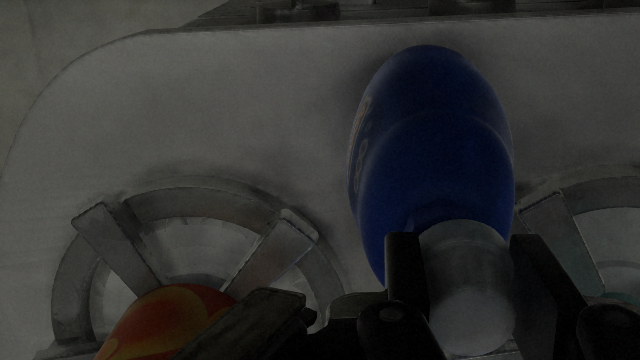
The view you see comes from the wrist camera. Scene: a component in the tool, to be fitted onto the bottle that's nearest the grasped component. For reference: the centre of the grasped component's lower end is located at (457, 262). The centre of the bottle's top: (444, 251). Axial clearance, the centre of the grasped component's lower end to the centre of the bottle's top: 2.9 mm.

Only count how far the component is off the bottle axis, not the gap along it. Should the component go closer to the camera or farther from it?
Closer
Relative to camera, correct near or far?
Near
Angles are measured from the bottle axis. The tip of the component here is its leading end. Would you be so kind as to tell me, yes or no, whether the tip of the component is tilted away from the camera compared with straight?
No
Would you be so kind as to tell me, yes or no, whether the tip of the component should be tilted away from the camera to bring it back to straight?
Yes
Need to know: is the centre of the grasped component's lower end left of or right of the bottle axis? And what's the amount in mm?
2.7 mm right
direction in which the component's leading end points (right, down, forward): [0.04, -0.45, 0.89]
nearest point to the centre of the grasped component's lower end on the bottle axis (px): (445, 256)
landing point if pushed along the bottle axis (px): (456, 257)
